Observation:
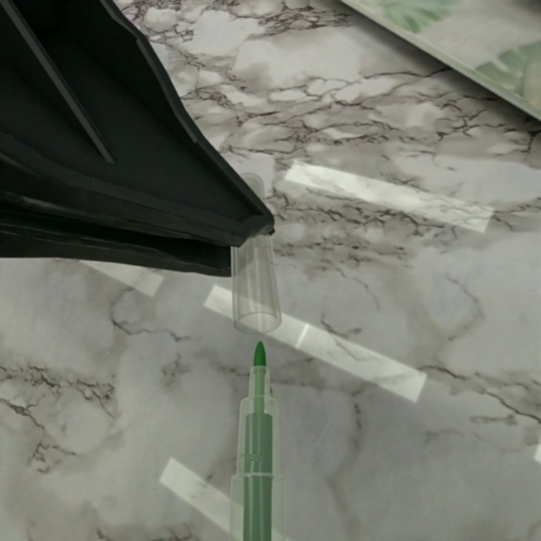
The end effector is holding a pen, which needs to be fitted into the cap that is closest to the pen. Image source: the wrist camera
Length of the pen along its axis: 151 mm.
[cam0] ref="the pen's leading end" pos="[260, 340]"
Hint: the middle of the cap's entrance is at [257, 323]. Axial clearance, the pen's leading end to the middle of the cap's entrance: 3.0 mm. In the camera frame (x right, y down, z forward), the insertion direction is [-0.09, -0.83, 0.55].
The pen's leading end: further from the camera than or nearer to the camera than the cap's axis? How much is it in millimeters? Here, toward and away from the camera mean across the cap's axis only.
Further, 2.3 mm
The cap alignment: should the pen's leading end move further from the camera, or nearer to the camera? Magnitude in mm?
Nearer, 2.3 mm
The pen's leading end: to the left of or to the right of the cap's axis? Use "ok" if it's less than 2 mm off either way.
ok
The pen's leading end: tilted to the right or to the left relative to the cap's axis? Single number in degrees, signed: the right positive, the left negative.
5
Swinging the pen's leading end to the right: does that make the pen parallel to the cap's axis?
No
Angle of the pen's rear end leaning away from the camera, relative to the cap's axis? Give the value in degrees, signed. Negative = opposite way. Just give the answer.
1
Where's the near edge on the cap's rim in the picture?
[256, 313]
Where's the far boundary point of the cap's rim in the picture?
[258, 332]
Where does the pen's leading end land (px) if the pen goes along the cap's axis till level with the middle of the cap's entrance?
[259, 328]
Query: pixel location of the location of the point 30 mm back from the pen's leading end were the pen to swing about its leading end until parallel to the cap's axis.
[273, 494]
